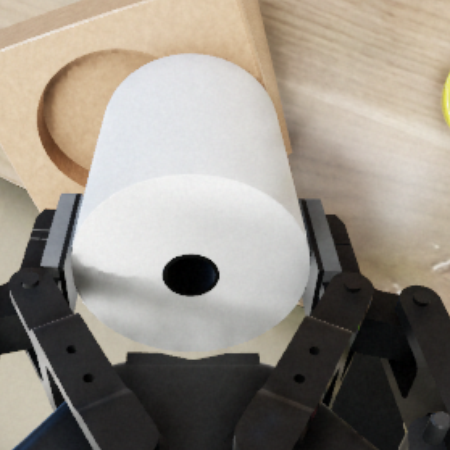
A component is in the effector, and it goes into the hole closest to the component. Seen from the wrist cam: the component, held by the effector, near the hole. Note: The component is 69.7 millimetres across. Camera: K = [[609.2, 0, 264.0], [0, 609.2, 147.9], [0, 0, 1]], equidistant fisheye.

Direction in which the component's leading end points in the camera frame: [-0.10, -0.52, 0.85]
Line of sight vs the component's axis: 29.9°

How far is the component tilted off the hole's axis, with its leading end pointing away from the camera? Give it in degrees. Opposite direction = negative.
3.2

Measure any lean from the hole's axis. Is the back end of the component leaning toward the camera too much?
Yes
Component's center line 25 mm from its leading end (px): (190, 169)
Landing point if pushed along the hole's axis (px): (190, 128)
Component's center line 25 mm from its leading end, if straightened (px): (190, 172)
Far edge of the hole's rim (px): (118, 196)
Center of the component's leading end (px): (190, 135)
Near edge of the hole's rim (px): (126, 49)
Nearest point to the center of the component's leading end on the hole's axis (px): (120, 135)
